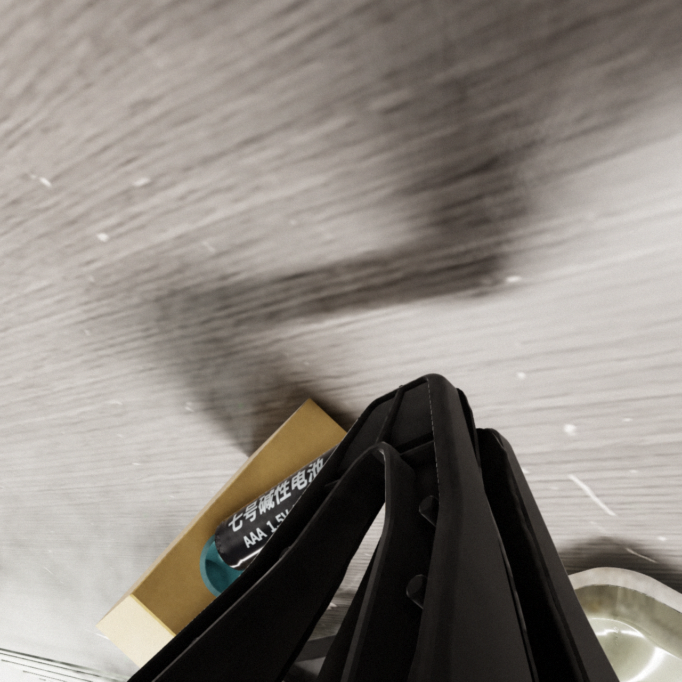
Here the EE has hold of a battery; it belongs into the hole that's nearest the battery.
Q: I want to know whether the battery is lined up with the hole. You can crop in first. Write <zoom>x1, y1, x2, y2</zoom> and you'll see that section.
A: <zoom>130, 430, 320, 620</zoom>
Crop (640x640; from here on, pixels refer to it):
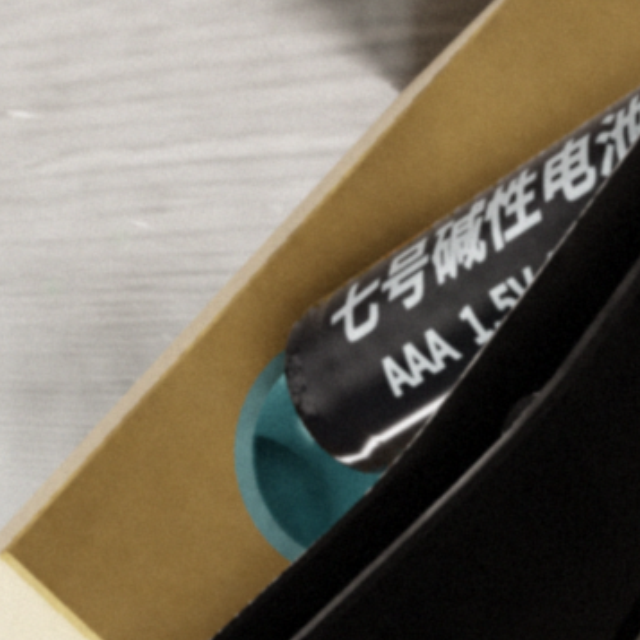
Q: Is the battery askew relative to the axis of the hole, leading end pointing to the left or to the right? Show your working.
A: Leading end at (348, 391)
10 mm back along its center line: (466, 316)
If it were straight, that would be at (401, 352)
The difference has a component of 69.5 px to the right
At about 17.74 px/mm, that's 69.5 / 17.74 = 3.9 mm
Its tail end leans asin(3.9 / 10) = 23° that way, so its leading end points to the left
So: Left
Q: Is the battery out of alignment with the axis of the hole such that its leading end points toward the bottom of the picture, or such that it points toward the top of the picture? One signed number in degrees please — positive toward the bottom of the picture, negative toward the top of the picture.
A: 15
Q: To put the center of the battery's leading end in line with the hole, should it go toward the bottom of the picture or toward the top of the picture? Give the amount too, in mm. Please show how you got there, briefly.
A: Leading end at (348, 391), hole at (357, 451)
Gap along the axis ≈ 3.1 mm
Pushed straight in, it lands at (333, 403)
Its miss has a component of 46.4 px toward the top of the picture
Scale that way ≈ 17.73 px/mm
Offset = 46.4 / 17.73 = 2.6 mm
So: Down, 2.6 mm
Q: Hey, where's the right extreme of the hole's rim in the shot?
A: (460, 460)
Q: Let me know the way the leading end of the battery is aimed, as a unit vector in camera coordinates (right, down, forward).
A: [-0.71, 0.53, 0.46]
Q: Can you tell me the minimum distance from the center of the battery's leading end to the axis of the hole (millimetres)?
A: 3.1 mm
